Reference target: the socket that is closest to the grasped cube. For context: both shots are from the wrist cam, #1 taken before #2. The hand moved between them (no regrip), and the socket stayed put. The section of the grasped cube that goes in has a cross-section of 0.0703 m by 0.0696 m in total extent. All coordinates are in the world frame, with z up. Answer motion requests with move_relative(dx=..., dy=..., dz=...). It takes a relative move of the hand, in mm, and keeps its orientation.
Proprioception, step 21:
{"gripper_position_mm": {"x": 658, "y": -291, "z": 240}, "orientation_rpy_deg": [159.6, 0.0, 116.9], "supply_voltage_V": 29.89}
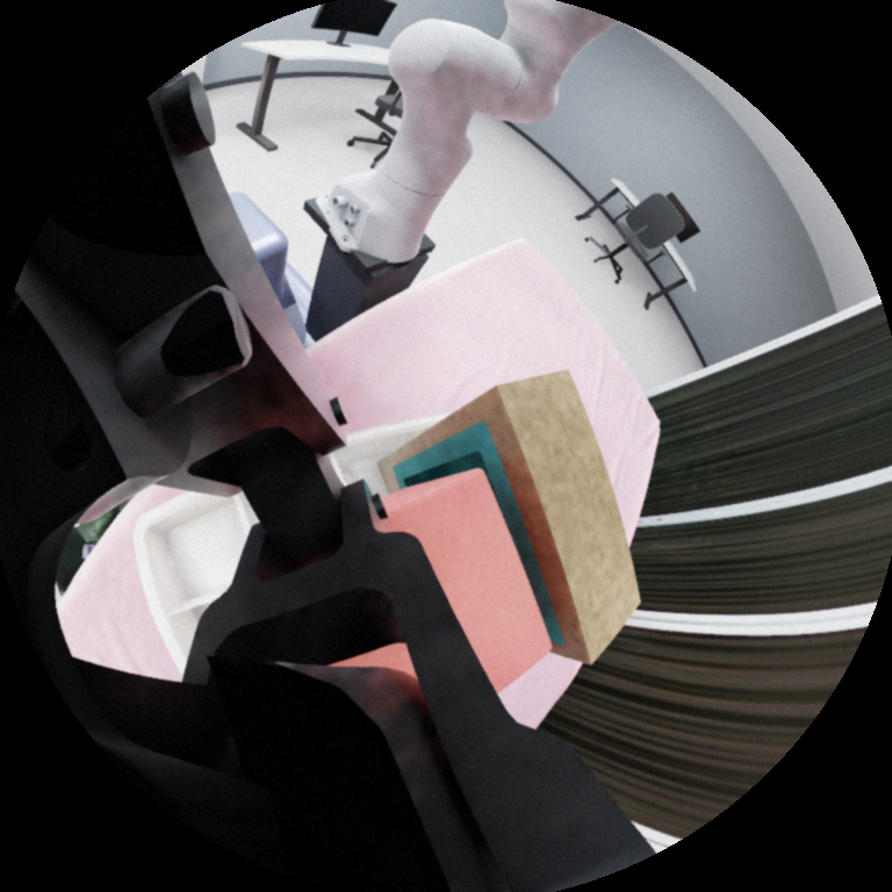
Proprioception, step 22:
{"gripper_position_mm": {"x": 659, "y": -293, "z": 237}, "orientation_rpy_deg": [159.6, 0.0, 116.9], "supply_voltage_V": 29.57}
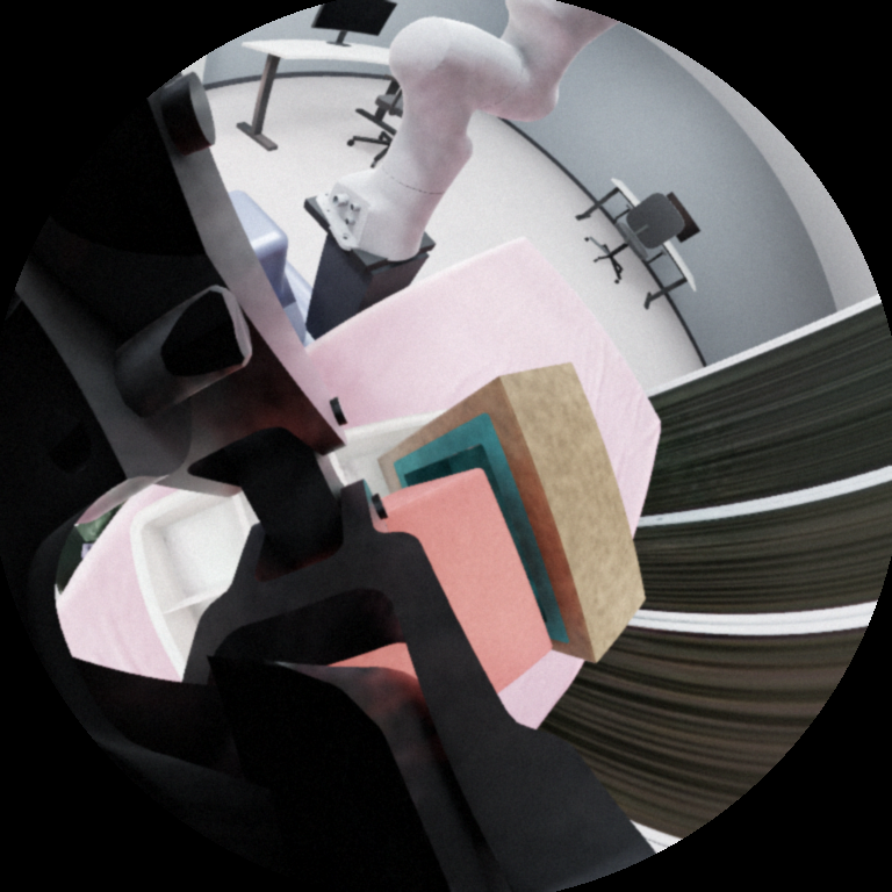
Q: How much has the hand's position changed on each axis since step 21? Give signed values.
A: {"x": 1, "y": -2, "z": -3}
